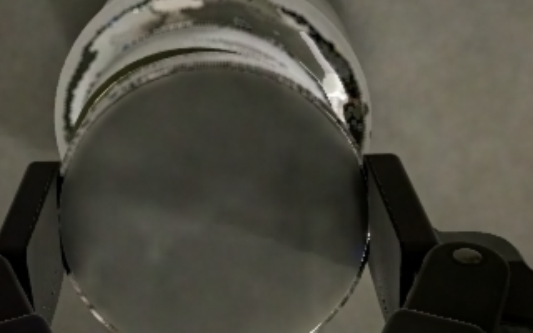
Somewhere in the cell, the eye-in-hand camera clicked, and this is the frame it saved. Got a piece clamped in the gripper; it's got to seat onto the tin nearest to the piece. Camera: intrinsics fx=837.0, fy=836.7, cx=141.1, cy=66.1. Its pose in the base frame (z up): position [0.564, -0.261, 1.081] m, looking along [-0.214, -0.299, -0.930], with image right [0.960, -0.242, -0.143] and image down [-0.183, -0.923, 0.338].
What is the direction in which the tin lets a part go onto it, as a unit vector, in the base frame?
[0.00, 0.00, -1.00]

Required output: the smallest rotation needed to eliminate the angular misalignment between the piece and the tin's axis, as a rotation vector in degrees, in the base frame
[9, -7, 0]

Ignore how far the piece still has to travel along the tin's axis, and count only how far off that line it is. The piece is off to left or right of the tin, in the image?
Right

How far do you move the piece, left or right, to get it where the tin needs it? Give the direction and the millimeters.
3.0 mm left

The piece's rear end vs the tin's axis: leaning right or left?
Right

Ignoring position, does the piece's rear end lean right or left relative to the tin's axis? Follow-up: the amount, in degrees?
Right, 3°

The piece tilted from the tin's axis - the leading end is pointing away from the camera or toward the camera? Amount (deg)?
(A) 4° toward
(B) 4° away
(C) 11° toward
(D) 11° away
D

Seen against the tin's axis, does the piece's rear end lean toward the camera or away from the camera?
Toward

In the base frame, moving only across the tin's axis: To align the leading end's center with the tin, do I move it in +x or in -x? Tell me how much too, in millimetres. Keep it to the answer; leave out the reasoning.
-x, 2.7 mm
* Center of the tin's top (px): (200, 178)
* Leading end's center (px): (210, 200)
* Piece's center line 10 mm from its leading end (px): (211, 216)
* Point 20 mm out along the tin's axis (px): (192, 225)
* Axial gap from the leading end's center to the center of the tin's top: 8.5 mm
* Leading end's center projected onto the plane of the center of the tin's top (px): (213, 181)
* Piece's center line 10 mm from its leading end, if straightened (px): (207, 224)
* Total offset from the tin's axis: 3.0 mm
